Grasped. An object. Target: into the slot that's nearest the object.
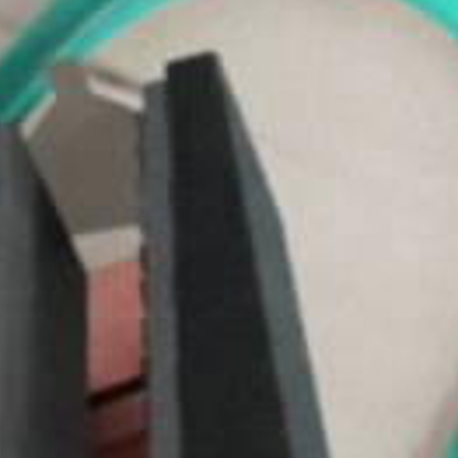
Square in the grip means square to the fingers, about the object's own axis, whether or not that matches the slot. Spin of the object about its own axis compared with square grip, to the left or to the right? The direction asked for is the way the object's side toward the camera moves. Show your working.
Across its leading end, its midline runs from (62, 250) to (193, 227)
Square in the fingers, that would run from (61, 255) to (193, 222)
So it's rolled about 6° to the left
Answer: left
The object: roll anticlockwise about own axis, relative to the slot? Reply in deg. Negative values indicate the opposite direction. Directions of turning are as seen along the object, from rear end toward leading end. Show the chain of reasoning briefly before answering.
Across its leading end, its midline runs from (62, 250) to (193, 227)
Matched to the slot, that would run from (62, 264) to (192, 213)
So it's rolled about 18° clockwise
Answer: -18
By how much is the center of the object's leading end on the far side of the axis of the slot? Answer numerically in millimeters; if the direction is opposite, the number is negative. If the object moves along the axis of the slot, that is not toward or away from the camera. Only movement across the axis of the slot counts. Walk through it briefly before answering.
Leading end at (127, 238), slot at (152, 378)
Gap along the axis ≈ 13.2 mm
Pushed straight in, it lands at (178, 375)
Its miss has a component of 6.2 px nearer to the camera
Scale that way ≈ 3.05 px/mm
Offset = 6.2 / 3.05 = 2.0 mm
Answer: -2.0
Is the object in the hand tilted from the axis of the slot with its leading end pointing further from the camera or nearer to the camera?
further
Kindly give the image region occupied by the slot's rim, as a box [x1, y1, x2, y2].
[84, 347, 223, 410]
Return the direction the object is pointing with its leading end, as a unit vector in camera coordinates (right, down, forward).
[0.33, 0.77, 0.55]
